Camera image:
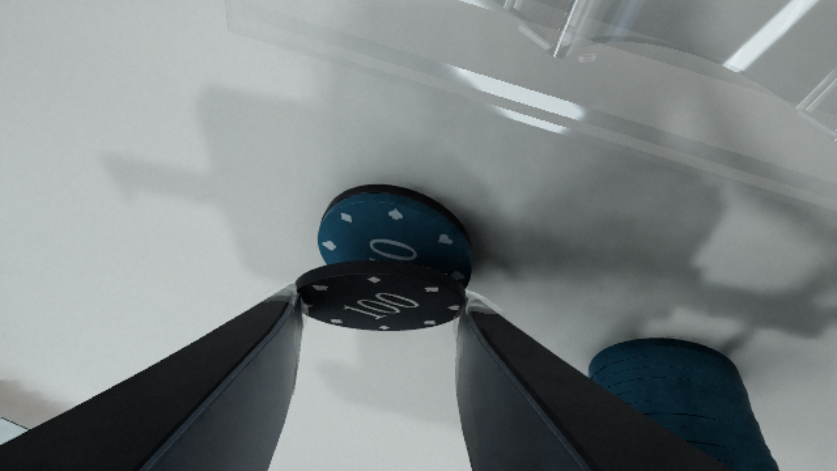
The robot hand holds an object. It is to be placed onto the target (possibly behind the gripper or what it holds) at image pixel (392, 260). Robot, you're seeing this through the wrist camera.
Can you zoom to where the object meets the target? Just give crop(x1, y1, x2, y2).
crop(200, 120, 480, 400)
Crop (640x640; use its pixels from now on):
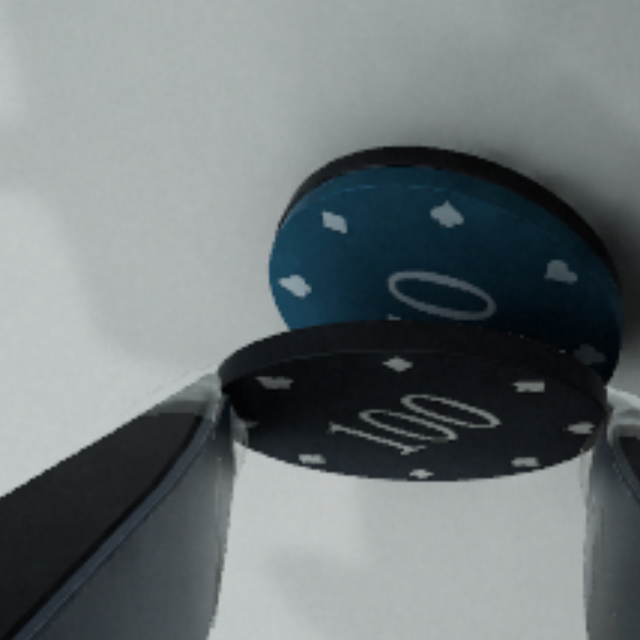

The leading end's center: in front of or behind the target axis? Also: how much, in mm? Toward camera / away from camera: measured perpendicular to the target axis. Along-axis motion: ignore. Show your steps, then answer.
Leading end at (412, 397), target at (440, 320)
Gap along the axis ≈ 11.4 mm
Pushed straight on, it lands at (443, 311)
Its miss has a component of 9.3 px toward the viewer
Scale that way ≈ 5.84 px/mm
Offset = 9.3 / 5.84 = 1.6 mm
So: In front, 1.6 mm

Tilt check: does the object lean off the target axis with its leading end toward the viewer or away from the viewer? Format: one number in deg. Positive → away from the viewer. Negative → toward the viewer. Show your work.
If it were straight, the object would be seen about 56° from end-on
It's seen about 70° from end-on
Its tail end leans 70 - 56 = 14° away from the viewer, so its leading end points toward the viewer
So: -14
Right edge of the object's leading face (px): (601, 412)
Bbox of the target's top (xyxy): [267, 185, 620, 430]
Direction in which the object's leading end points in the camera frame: [0.02, -0.89, 0.45]
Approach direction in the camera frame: [0.23, -0.71, 0.66]
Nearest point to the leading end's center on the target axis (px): (409, 406)
